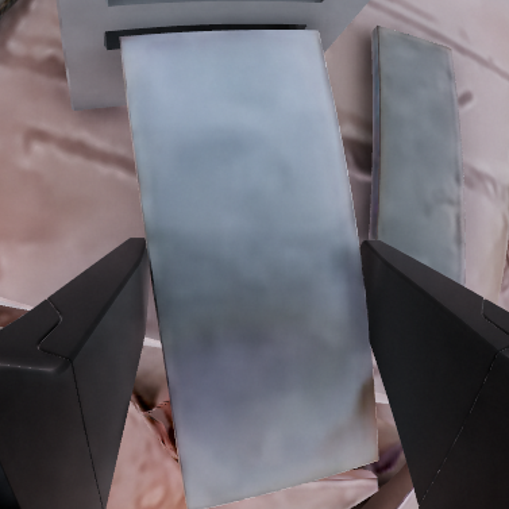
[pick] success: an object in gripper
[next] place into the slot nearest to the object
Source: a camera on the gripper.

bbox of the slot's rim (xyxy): [103, 24, 308, 50]
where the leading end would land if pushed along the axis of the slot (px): [219, 32]
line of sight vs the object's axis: 62.7°
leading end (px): [220, 35]
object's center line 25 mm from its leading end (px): [238, 139]
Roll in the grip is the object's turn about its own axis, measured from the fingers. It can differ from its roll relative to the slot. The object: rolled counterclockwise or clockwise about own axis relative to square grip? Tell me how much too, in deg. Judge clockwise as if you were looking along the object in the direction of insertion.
7.7° clockwise
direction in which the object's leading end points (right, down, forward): [-0.14, -0.99, 0.07]
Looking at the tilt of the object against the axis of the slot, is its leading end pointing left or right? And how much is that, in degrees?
0.6° right
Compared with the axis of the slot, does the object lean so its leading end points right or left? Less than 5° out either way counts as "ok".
ok
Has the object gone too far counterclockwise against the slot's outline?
Yes
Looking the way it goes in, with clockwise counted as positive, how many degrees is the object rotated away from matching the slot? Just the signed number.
-2.7
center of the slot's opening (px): [207, 34]
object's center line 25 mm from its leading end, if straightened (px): [240, 138]
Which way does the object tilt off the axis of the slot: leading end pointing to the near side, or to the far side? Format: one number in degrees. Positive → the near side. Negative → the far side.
+1.2
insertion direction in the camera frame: [-0.14, -0.99, 0.09]
